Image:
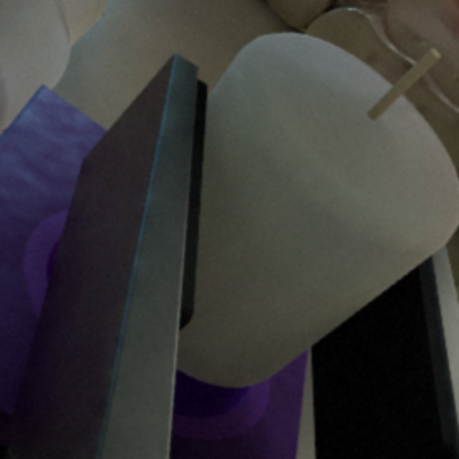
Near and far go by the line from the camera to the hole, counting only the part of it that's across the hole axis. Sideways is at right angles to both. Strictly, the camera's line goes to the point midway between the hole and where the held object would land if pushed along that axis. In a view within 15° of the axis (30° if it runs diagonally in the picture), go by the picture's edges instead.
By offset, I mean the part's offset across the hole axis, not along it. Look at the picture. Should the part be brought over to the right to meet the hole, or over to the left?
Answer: left

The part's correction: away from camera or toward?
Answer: Toward the camera.

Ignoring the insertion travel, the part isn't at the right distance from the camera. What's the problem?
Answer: It's too far from the camera.

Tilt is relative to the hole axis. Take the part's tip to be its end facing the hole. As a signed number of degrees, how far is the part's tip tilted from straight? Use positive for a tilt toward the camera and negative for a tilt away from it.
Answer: -7.9°
